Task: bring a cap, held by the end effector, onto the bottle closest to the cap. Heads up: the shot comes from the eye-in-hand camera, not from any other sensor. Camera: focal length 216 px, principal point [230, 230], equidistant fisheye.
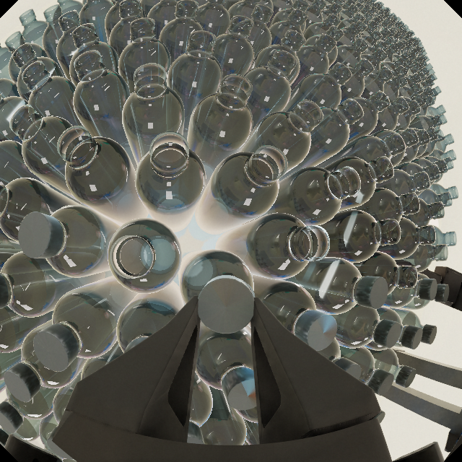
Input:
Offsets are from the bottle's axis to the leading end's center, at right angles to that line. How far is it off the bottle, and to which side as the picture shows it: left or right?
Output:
7.3 mm to the left

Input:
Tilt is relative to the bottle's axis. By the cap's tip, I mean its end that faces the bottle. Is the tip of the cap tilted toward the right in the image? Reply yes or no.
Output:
yes

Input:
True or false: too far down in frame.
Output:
False

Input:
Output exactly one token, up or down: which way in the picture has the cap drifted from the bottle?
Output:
up

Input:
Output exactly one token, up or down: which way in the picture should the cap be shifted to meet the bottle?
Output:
down
